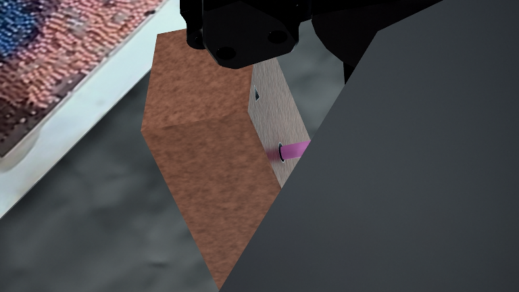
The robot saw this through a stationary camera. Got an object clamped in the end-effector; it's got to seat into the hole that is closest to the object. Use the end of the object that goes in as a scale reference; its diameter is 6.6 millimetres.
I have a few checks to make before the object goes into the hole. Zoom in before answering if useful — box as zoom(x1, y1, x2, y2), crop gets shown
zoom(250, 100, 350, 200)
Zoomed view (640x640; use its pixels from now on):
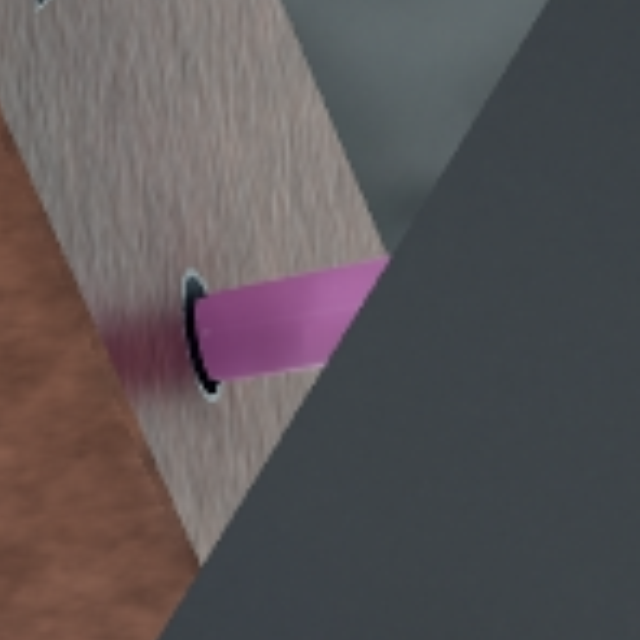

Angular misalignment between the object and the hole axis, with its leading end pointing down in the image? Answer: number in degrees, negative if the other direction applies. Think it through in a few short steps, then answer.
Leading end at (204,339)
10 mm back along its center line: (368,310)
If it were straight, that would be at (366,311)
The difference has a component of 0.9 px up in the image
At about 16.95 px/mm, that's 0.9 / 16.95 = 0.1 mm
Its back end leans asin(0.1 / 10) = 1° that way, so its leading end points down in the image
So: 1

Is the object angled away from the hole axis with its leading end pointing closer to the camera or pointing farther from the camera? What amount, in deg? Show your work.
Leading end at (204,339)
10 mm back along its center line: (368,310)
If it were straight, that would be at (366,311)
The difference has a component of 3.7 px farther from the camera
At about 4.15 px/mm, that's 3.7 / 4.15 = 0.9 mm
Its back end leans asin(0.9 / 10) = 5° that way, so its leading end points closer to the camera
So: Closer, 5°

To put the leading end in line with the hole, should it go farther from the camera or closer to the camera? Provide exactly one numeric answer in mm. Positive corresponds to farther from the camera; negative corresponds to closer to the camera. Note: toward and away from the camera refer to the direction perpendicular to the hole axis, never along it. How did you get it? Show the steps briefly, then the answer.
Leading end at (204,339), hole at (202,335)
Gap along the axis ≈ 0.8 mm
Pushed straight in, it lands at (191,342)
Its miss has a component of 11.9 px closer to the camera
Scale that way ≈ 4.35 px/mm
Offset = 11.9 / 4.35 = 2.7 mm
So: 2.7
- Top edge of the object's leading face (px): (196,294)
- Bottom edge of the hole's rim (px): (212,395)
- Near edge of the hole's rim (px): (186,338)
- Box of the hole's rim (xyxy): [183, 276, 220, 394]
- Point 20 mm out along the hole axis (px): (524,279)
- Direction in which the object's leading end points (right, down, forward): [-0.97, 0.18, 0.18]
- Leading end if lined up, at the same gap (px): (215,333)
